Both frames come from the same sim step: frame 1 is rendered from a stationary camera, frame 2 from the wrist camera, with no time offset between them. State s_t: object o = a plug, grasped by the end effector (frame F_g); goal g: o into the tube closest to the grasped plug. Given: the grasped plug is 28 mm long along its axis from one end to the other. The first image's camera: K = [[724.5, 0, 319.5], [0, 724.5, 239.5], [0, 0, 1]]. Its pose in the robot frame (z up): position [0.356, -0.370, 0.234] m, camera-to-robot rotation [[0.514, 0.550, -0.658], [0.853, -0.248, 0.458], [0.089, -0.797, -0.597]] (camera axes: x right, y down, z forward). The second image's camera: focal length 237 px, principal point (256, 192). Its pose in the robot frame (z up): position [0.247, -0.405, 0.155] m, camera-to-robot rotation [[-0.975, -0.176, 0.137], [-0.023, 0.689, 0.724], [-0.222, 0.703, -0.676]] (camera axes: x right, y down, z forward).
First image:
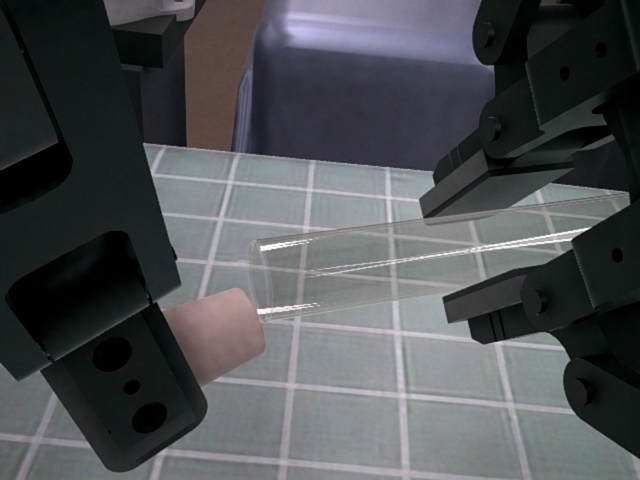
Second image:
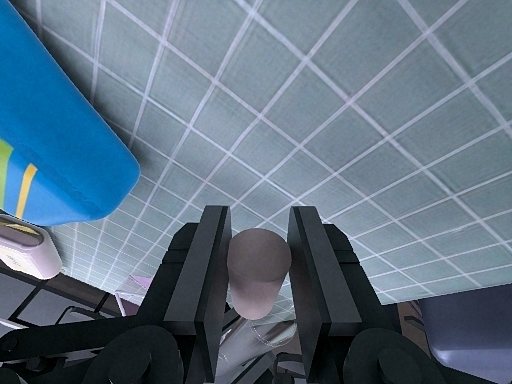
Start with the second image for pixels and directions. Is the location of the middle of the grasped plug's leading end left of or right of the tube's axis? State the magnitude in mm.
9 mm left
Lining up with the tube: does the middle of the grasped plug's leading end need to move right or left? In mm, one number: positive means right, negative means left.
9
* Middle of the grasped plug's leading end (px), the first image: (250, 319)
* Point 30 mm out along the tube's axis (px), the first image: (121, 301)
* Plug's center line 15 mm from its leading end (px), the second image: (255, 275)
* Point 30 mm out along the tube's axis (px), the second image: (303, 288)
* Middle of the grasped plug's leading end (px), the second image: (252, 298)
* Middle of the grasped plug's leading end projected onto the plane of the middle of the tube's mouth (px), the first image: (267, 316)
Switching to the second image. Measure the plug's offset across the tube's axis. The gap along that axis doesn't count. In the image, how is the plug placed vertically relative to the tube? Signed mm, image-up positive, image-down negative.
+4 mm
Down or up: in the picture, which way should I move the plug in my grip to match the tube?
down
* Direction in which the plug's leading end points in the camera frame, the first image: [0.87, -0.35, 0.35]
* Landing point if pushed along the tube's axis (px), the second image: (250, 301)
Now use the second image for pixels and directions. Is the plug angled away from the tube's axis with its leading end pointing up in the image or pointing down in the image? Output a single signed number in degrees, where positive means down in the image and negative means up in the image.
11
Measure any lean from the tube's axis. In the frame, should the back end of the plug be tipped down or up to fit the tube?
down
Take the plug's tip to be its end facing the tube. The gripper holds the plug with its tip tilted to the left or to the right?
The tip is tilted to the right.
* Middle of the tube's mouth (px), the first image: (256, 281)
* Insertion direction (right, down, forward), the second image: [-0.22, 0.63, 0.74]
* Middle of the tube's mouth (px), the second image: (273, 315)
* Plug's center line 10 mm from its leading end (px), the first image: (208, 337)
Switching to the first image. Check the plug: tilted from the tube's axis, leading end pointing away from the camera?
Yes
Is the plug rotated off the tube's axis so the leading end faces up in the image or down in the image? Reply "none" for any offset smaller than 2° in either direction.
Up
